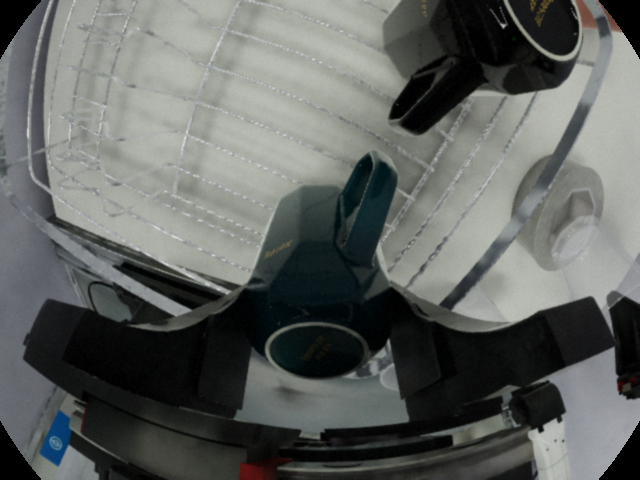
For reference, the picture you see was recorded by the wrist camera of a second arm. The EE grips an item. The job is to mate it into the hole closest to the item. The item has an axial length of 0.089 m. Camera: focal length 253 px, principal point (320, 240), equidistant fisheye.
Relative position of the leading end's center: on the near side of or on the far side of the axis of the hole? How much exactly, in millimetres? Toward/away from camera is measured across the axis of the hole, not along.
near side, 9.2 mm

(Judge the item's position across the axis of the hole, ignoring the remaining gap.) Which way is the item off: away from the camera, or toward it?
toward

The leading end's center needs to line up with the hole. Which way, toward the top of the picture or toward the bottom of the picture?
up
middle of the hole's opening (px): (573, 223)
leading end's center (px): (574, 239)
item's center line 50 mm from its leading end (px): (598, 278)
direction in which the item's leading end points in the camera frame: [0.07, -0.69, 0.72]
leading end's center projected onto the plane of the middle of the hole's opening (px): (564, 231)
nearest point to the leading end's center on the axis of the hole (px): (583, 231)
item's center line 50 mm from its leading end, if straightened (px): (605, 268)
